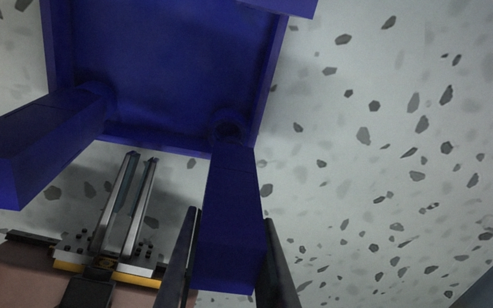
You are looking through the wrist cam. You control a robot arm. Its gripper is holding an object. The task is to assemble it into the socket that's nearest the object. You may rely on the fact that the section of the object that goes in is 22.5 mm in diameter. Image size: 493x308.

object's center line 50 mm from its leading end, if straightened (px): (229, 179)
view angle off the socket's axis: 24°
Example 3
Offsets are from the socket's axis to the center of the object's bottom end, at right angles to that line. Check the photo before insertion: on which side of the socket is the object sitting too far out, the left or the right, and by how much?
The right, 3.2 mm
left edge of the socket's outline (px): (211, 135)
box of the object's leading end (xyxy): [218, 135, 242, 157]
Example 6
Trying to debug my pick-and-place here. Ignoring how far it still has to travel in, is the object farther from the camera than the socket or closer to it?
Farther
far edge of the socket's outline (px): (226, 149)
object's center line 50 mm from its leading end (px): (229, 178)
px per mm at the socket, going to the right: 1.2
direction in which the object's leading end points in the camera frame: [-0.04, -0.46, 0.89]
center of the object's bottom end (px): (230, 147)
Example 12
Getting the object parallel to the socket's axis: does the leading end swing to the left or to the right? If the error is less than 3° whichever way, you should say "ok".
ok
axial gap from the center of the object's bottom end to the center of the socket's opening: 2.3 mm
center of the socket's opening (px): (226, 136)
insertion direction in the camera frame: [-0.04, -0.47, 0.88]
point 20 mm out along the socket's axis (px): (226, 146)
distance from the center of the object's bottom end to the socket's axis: 9.3 mm
